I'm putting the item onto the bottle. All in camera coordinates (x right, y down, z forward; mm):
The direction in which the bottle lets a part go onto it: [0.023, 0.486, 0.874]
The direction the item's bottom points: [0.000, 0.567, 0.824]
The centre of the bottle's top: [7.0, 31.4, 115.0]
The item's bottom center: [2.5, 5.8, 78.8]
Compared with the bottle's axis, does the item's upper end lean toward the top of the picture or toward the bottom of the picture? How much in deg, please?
up, 5 degrees
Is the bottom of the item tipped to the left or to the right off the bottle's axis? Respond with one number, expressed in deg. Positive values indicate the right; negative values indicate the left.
-1
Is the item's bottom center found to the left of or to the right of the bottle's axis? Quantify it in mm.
left, 3.6 mm
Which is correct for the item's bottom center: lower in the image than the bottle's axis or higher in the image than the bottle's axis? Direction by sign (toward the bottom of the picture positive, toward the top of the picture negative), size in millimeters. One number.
-4.8
